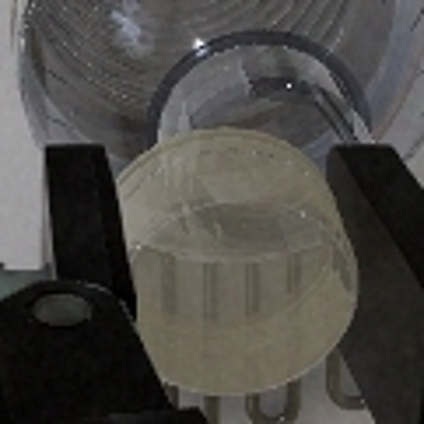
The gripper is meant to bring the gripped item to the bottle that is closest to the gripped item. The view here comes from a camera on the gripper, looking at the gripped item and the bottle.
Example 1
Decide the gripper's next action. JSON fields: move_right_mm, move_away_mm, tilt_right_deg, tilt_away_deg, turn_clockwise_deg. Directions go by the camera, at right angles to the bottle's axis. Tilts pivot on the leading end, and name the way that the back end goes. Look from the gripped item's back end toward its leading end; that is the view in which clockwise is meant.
{"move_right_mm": 8.1, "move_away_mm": -1.9, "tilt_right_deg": 0, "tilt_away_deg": -9, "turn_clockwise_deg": 0}
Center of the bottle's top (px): (270, 172)
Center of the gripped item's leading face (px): (216, 232)
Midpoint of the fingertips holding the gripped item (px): (209, 222)
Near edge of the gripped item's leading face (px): (183, 133)
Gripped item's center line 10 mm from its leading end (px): (231, 283)
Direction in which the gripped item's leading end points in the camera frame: [0.00, -0.41, 0.91]
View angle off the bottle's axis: 24.3 deg
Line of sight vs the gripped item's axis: 34.6 deg
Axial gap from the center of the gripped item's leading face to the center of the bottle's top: 7.5 mm
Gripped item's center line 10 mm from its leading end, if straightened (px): (227, 272)
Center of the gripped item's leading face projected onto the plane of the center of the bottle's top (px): (209, 205)
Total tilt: 8.7 deg
